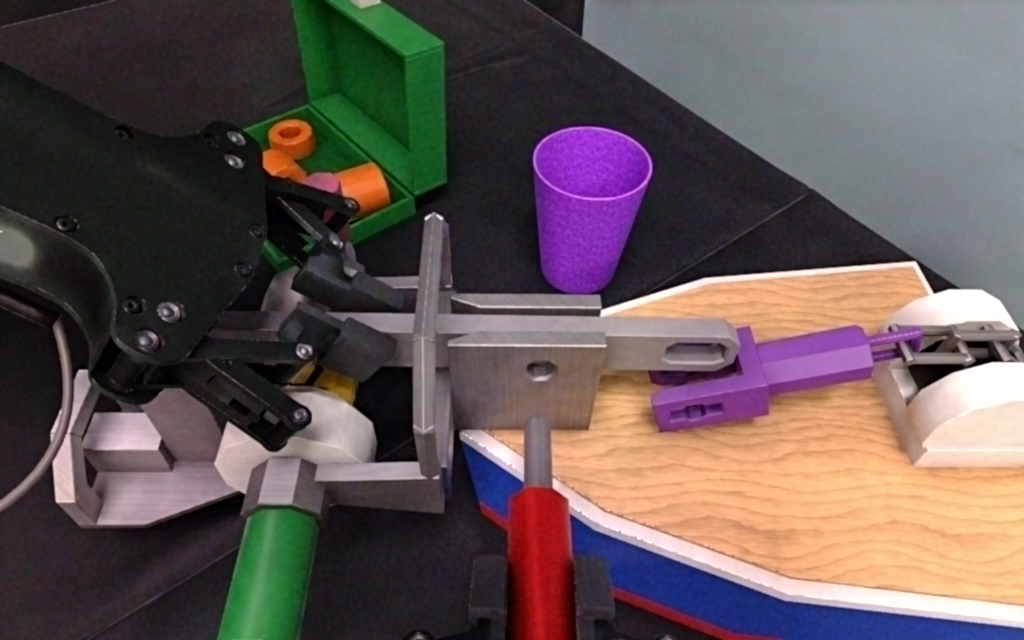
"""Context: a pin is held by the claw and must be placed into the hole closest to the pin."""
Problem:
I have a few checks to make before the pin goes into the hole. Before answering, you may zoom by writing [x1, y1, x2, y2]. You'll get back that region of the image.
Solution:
[450, 330, 640, 520]
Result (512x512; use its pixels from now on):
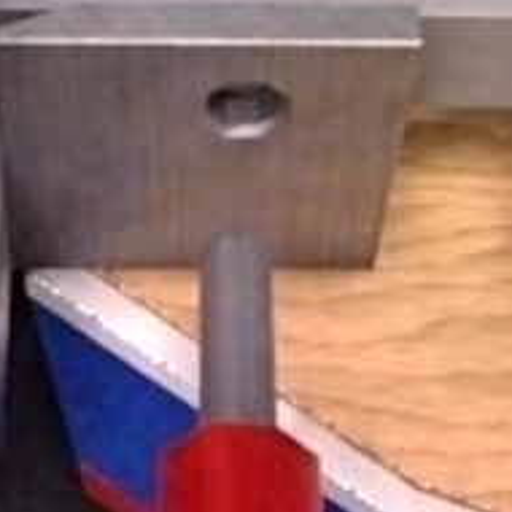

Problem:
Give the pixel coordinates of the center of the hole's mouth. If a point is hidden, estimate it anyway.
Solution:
x=245, y=109

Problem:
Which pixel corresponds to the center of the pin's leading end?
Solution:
x=234, y=231

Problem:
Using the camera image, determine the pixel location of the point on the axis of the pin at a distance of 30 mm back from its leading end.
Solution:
x=238, y=444

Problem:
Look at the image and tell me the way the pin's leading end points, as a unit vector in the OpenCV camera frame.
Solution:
[0.02, -0.62, 0.78]

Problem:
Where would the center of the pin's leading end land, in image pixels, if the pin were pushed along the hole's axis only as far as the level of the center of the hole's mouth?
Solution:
x=229, y=109

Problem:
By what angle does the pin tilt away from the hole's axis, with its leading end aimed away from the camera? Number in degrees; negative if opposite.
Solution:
12

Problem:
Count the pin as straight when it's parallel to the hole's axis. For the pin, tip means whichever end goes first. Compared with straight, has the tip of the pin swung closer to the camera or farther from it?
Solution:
farther
